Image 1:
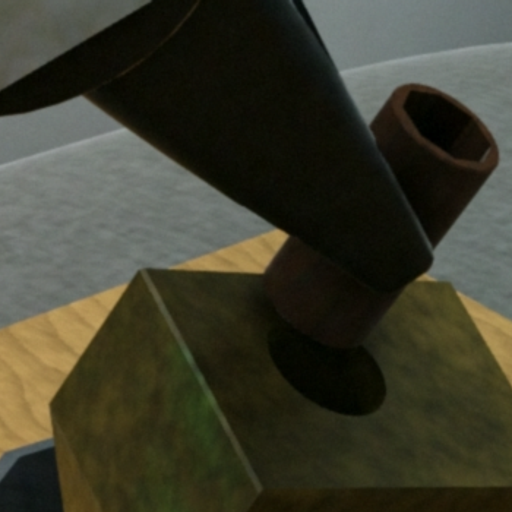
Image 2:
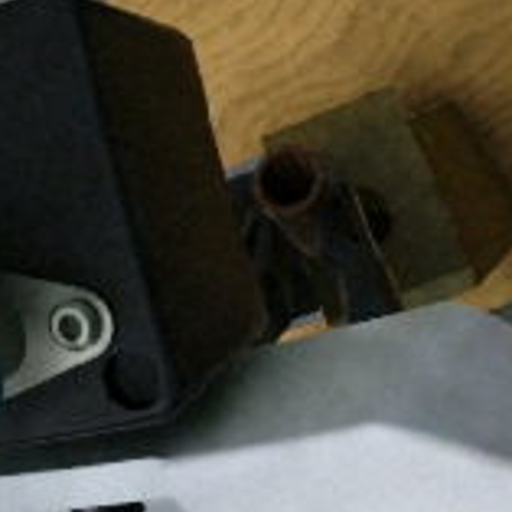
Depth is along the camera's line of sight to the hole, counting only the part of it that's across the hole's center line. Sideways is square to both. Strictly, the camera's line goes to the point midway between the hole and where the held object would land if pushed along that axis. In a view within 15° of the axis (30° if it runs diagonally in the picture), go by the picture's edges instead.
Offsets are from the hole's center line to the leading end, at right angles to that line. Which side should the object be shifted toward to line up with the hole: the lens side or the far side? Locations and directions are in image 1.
the lens side

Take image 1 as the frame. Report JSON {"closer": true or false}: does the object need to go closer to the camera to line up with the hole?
{"closer": true}

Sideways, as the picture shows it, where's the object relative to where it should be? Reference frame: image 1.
Too far left

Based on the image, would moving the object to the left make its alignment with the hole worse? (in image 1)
Yes

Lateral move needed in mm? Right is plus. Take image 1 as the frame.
5 mm

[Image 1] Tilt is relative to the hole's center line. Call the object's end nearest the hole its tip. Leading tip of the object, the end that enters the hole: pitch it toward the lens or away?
Away
